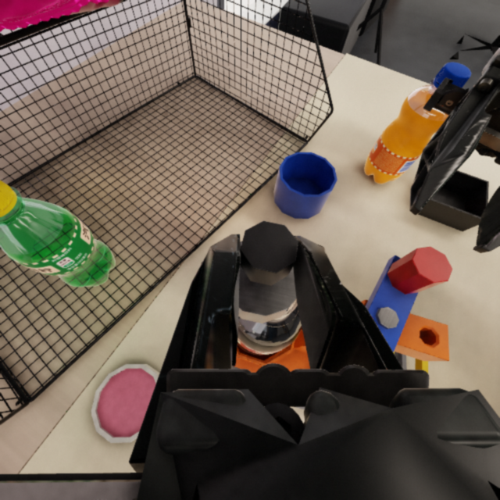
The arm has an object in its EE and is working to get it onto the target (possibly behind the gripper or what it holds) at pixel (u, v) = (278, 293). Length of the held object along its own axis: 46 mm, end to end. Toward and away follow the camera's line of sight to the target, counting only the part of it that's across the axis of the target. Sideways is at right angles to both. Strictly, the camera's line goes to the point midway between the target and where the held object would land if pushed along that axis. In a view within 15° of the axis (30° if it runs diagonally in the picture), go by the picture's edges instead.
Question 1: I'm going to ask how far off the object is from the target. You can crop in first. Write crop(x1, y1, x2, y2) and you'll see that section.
crop(170, 210, 330, 370)
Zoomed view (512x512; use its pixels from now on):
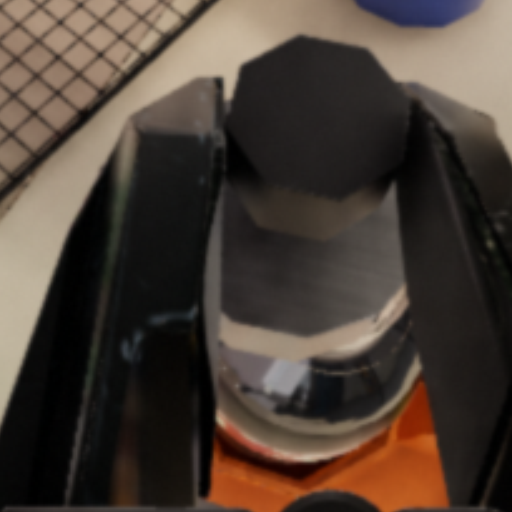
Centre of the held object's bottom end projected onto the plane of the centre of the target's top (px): (279, 259)
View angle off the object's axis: 19°
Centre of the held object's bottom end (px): (285, 240)
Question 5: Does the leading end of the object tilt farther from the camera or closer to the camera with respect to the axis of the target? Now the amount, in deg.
1° closer
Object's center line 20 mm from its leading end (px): (297, 196)
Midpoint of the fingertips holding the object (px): (304, 98)
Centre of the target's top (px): (346, 267)
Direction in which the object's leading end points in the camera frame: [-0.05, 0.44, 0.89]
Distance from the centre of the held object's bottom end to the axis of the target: 12.1 mm
